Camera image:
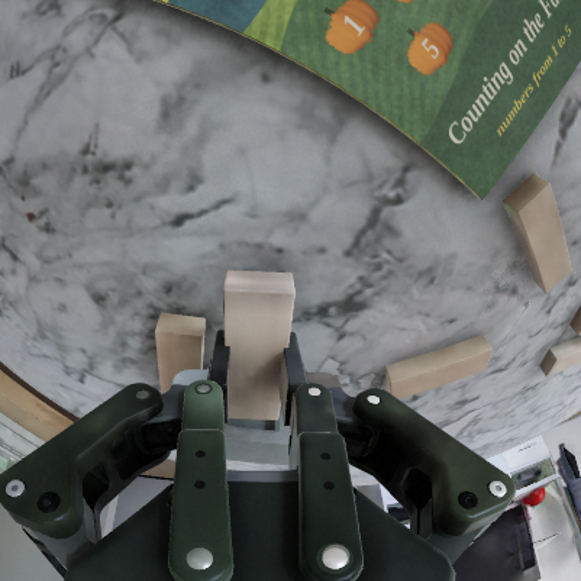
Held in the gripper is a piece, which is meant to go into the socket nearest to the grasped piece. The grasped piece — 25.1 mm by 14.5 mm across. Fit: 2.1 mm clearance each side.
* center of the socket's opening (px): [254, 414]
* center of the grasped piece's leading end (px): [253, 408]
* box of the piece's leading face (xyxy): [227, 396, 278, 420]
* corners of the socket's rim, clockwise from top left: [229, 397], [279, 403], [280, 431], [226, 425]
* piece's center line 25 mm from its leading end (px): [254, 375]
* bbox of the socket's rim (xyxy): [226, 397, 280, 431]
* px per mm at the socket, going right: 1.8
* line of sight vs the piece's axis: 37 degrees
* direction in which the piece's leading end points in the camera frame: [-0.05, 0.86, 0.51]
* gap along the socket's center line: 16 mm
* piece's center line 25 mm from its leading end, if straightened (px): [262, 380]
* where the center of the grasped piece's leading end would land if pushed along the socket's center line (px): [248, 423]
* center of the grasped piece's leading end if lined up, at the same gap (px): [259, 399]

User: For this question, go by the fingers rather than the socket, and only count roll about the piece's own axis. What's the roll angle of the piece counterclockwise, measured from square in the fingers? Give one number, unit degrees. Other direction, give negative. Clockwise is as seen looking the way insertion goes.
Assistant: -2

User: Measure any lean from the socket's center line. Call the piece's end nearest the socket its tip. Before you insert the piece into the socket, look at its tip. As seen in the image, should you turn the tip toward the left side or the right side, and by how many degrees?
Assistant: The left side, 9 degrees

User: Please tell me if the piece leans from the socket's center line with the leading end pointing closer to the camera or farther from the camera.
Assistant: closer

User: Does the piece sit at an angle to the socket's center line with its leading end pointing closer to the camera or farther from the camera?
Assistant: closer

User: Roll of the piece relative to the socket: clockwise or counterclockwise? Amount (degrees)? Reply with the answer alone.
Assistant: 1 degree counterclockwise

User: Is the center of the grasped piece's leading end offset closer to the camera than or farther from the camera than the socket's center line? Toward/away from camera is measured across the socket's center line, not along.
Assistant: closer

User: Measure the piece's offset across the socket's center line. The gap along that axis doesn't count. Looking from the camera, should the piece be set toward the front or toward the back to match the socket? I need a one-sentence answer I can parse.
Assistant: It should be set toward the back.
